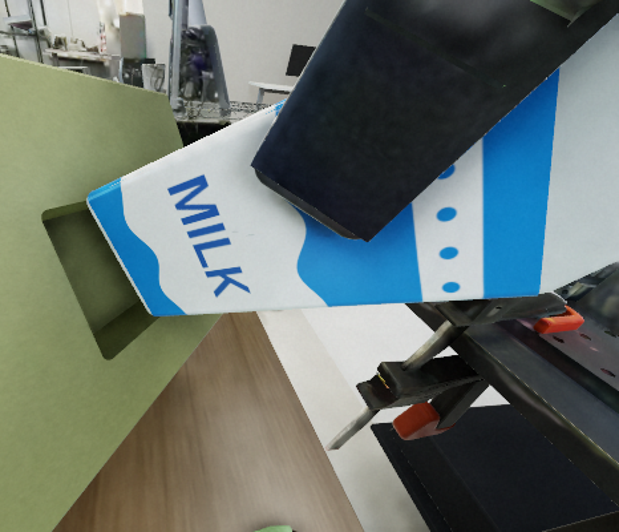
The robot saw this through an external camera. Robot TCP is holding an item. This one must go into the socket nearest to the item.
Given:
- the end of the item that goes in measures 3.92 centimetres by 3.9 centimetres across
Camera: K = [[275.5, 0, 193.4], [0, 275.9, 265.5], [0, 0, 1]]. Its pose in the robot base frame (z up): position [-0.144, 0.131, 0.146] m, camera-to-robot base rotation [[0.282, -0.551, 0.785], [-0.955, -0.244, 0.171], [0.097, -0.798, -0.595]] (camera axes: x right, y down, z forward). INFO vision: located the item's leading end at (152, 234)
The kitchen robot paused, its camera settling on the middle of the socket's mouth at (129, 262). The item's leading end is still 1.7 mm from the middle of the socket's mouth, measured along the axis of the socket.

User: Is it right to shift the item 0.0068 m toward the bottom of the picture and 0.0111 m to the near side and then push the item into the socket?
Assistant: Not yet. Roll the item 10 degrees clockwise, as seen from its rear end. Then make that move, and slide it straight in.
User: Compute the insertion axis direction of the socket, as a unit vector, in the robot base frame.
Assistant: [0.13, 0.84, -0.52]
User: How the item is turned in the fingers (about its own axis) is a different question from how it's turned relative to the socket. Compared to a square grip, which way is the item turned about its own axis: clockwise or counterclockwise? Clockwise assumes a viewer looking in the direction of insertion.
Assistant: Counterclockwise
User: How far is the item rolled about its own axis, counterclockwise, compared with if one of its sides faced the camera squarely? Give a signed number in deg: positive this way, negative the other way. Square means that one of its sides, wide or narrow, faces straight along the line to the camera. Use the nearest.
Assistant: 16
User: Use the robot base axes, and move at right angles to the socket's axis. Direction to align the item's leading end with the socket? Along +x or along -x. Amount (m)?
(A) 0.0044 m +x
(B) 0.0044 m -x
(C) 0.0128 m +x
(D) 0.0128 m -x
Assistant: D
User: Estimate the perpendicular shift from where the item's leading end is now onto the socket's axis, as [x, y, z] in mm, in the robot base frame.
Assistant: [-12.8, 0.3, -2.6]
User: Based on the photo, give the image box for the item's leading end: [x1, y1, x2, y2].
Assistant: [78, 162, 197, 317]
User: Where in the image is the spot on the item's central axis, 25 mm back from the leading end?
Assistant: (220, 215)
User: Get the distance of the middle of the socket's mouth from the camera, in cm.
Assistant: 8.4 cm
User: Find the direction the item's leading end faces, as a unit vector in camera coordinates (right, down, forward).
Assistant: [-0.83, 0.14, 0.54]
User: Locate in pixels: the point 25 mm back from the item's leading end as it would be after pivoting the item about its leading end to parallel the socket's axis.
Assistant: (219, 214)
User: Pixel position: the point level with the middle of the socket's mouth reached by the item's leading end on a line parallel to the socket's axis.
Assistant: (148, 235)
